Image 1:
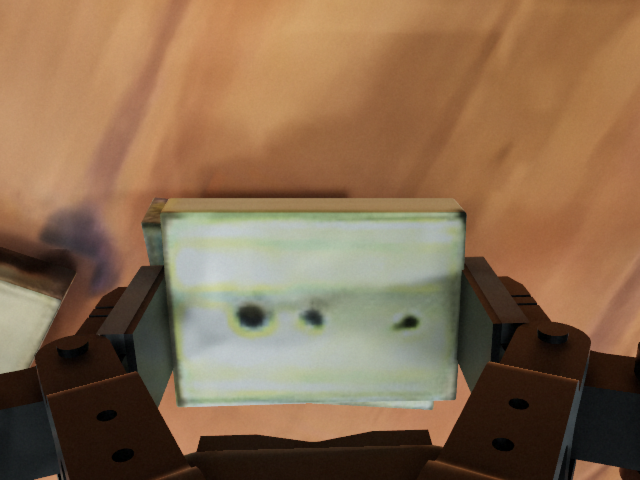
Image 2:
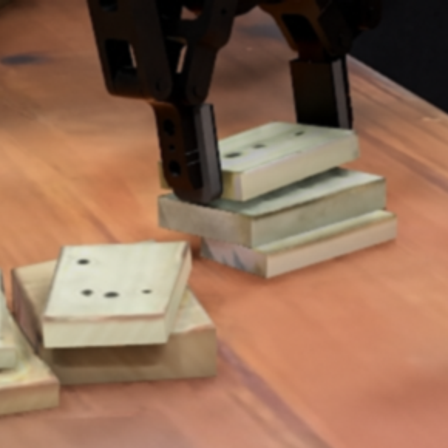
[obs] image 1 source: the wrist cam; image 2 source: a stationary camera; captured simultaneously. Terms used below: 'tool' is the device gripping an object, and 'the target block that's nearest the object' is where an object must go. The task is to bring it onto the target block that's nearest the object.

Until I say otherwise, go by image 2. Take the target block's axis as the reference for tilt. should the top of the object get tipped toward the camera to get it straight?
yes

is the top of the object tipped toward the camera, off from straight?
no

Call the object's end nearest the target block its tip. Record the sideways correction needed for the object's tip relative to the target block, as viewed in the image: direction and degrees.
Left, 4°

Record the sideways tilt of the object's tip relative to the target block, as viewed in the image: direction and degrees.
Right, 4°

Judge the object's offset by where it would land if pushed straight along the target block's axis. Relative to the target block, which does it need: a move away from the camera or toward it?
toward

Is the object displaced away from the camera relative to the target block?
Yes

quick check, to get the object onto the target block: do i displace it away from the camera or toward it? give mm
toward the camera, 9.7 mm

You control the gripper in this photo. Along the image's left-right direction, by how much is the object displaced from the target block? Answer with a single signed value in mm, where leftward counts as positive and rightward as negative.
+4.3 mm

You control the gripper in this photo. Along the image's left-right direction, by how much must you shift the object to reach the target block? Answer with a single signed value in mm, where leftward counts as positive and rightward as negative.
-4.3 mm
